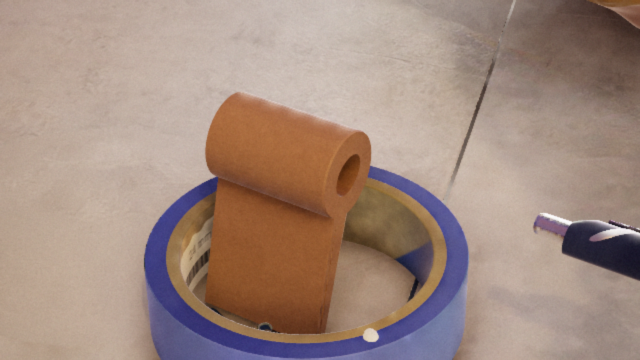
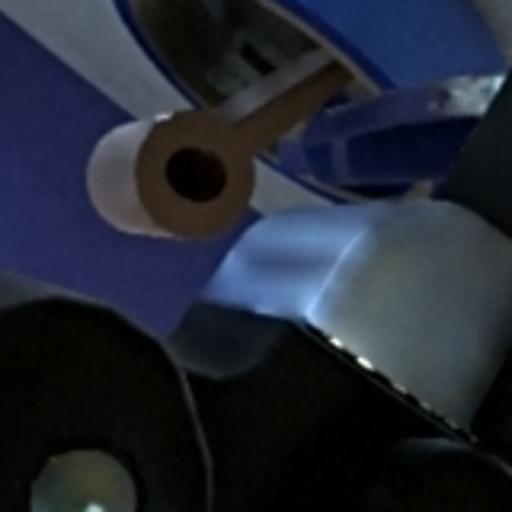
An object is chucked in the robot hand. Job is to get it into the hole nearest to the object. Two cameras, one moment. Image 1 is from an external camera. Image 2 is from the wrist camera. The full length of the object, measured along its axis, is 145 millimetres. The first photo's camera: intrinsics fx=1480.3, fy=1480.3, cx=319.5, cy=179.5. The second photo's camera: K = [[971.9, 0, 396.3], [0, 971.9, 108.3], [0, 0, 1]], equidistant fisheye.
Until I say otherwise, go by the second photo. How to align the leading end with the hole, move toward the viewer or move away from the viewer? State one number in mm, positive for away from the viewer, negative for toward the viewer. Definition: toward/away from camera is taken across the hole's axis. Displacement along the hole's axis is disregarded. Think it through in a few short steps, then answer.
The second photo: leading end at (292, 153), hole at (196, 174)
The first photo: leading end at (536, 222), hole at (348, 175)
Let g be the gap along the axis, d the offset away from the second photo's camera, and s the offset downward in the second photo
s ≈ -2.1 mm
In the second photo it looks 14.2 mm out along the axis: 0.34 g + 0.94 d + 0.01 s = 14.2
In the first photo it looks 51.6 mm out along the axis: 0.91 g - 0.05 d - 0.42 s = 51.6
Solving: g = 55.5 mm, d = -4.9 mm
Answer: 4.9
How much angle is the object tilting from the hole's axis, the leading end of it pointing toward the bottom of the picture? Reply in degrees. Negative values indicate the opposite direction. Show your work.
Leading end at (292, 153)
30 mm back along its center line: (401, 139)
If it were straight, that would be at (401, 142)
The difference has a component of 3.0 px toward the top of the picture
At about 8.38 px/mm, that's 3.0 / 8.38 = 0.4 mm
Its back end leans asin(0.4 / 30) = 1° that way, so its leading end points toward the bottom of the picture
Answer: 1
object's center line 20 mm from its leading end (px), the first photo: (605, 246)
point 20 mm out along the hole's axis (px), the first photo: (410, 196)
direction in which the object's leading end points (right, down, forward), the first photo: [-0.85, -0.31, 0.43]
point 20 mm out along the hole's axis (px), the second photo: (233, 171)
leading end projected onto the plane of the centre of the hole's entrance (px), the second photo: (172, 165)
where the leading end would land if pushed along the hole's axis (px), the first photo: (357, 161)
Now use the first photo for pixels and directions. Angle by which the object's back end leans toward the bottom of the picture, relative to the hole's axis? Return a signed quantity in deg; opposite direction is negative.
0
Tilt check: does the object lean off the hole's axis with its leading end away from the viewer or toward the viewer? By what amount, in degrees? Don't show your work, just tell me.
toward, 1°
